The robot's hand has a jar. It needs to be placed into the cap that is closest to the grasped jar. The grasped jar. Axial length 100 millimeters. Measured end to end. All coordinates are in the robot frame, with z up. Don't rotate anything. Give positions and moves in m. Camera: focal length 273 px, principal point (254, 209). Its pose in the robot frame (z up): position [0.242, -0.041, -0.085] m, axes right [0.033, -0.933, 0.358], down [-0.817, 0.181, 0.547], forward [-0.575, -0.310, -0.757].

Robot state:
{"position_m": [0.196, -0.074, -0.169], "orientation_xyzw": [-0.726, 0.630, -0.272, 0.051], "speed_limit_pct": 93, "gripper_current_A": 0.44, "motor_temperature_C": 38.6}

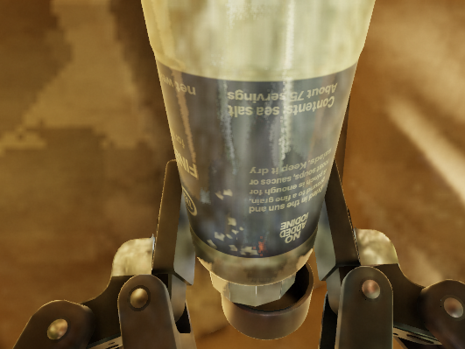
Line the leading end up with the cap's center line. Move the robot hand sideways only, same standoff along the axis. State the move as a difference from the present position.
[0.000, -0.007, -0.001]
